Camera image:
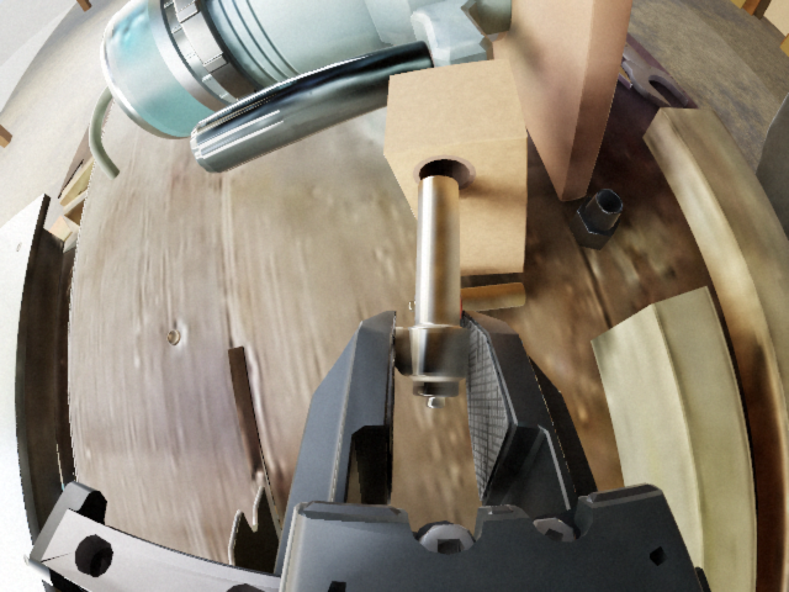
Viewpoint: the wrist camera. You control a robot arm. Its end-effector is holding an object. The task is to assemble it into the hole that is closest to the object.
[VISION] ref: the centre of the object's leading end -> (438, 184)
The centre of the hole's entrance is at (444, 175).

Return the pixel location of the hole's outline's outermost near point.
(444, 158)

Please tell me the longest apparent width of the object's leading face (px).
41 px

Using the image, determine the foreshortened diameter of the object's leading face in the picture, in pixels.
20 px

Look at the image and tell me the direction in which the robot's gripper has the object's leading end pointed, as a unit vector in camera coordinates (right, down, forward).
[0.04, -0.98, 0.21]

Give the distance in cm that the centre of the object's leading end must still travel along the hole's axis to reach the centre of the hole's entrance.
0.18 cm

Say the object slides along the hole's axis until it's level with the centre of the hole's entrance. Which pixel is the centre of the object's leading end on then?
(438, 179)

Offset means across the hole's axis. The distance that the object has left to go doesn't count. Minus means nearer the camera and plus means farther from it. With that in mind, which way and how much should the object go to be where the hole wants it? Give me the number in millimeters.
-2.4 mm

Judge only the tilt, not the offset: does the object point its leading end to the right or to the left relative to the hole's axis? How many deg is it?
right, 1°

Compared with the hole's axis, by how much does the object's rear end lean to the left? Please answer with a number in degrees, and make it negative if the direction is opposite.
1

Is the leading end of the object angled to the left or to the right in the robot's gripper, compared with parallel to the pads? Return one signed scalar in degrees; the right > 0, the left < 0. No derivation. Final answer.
1

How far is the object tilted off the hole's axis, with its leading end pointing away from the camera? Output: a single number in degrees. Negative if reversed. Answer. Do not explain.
-6

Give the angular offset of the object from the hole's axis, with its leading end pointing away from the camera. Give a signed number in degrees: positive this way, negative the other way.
-6
